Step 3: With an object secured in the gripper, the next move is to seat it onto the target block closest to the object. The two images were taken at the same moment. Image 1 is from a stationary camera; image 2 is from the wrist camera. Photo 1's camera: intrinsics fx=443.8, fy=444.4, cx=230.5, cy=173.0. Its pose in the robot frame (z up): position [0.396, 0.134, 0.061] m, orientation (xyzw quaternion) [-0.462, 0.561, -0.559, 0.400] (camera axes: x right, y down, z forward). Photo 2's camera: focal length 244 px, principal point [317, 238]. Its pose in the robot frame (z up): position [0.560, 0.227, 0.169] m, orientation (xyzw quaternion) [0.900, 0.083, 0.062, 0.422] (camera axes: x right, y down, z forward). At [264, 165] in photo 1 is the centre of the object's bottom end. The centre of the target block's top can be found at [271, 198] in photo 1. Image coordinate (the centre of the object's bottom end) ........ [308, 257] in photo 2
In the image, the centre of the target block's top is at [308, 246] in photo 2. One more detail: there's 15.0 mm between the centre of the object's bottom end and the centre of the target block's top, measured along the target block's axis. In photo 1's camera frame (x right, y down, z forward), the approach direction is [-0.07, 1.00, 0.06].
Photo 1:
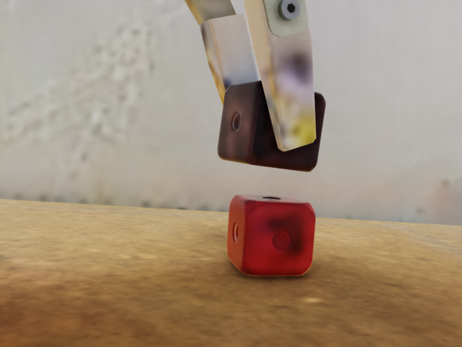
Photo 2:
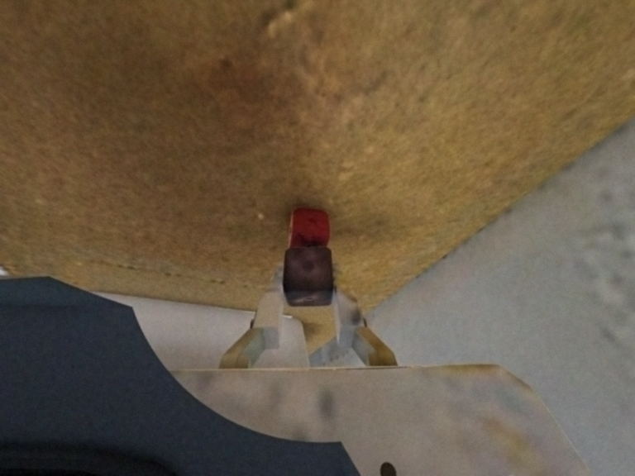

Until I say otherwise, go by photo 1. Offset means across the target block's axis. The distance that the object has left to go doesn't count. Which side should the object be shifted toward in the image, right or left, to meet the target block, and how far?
Right, 4.5 mm
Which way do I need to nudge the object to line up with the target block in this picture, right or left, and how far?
Right, 4.5 mm
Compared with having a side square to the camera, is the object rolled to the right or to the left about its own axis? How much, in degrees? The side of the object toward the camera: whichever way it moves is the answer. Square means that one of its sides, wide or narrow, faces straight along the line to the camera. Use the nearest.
32° right
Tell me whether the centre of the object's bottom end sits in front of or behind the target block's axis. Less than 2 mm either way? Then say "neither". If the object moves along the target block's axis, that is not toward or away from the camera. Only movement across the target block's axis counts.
In front
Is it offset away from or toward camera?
Toward
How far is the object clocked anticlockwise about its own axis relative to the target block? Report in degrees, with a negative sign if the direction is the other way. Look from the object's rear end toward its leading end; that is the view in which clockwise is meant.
12
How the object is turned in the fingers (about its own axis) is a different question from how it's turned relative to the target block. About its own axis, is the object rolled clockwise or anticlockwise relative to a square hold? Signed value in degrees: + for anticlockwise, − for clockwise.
3
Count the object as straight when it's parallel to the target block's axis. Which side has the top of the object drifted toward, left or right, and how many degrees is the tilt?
Right, 4°
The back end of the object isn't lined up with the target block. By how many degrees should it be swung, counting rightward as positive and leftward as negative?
-4°
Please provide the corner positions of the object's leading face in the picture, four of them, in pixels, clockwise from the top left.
[215, 158], [275, 166], [317, 173], [250, 164]
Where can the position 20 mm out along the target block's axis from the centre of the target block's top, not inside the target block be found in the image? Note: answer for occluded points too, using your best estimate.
[274, 155]
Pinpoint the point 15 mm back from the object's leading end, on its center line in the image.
[268, 133]
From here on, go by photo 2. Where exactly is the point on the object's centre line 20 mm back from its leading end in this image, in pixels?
[308, 279]
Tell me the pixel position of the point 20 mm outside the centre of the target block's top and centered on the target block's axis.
[309, 266]
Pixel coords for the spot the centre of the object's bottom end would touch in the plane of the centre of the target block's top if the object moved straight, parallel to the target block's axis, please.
[308, 243]
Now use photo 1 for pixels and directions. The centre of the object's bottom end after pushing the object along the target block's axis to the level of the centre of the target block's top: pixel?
[261, 198]
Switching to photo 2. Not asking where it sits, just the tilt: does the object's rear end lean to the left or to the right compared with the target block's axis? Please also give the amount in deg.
1° left
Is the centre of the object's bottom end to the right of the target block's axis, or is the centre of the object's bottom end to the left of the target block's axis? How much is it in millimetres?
0.1 mm left
